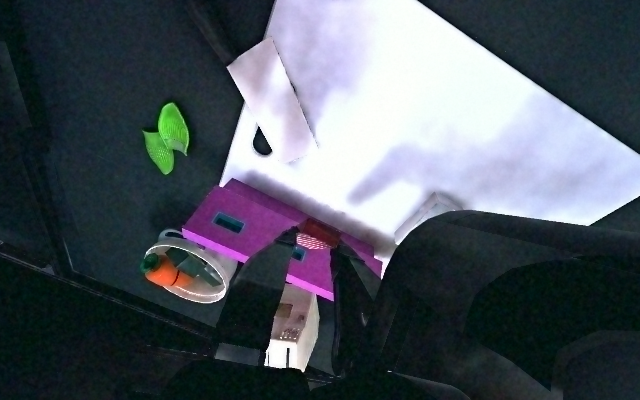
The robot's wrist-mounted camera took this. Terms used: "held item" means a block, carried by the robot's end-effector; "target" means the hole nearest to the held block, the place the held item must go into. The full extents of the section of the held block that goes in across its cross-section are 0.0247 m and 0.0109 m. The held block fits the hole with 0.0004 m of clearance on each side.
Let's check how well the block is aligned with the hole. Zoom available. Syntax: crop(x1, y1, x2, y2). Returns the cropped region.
crop(250, 170, 380, 300)
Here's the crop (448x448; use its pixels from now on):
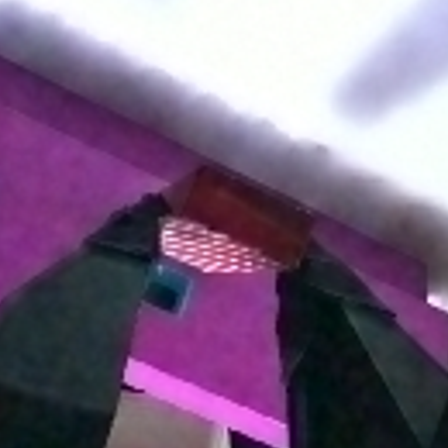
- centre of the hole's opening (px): (143, 279)
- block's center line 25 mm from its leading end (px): (195, 231)
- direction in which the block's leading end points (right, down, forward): [-0.26, 0.20, 0.95]
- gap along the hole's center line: 16.7 mm
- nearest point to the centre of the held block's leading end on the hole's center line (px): (159, 256)
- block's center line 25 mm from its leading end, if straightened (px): (206, 196)
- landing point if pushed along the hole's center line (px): (159, 259)
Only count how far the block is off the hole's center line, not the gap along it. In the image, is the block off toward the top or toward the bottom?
Top
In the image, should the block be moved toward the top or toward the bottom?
Bottom
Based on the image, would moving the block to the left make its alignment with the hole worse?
No
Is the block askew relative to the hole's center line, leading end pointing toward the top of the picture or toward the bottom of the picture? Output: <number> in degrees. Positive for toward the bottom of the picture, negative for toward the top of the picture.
-21
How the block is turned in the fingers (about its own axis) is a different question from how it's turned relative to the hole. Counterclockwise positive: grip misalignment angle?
-9°
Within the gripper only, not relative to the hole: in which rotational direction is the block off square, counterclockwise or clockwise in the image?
Clockwise
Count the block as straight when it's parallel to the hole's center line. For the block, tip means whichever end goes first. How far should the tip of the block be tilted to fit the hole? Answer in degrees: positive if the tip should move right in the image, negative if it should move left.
-5°
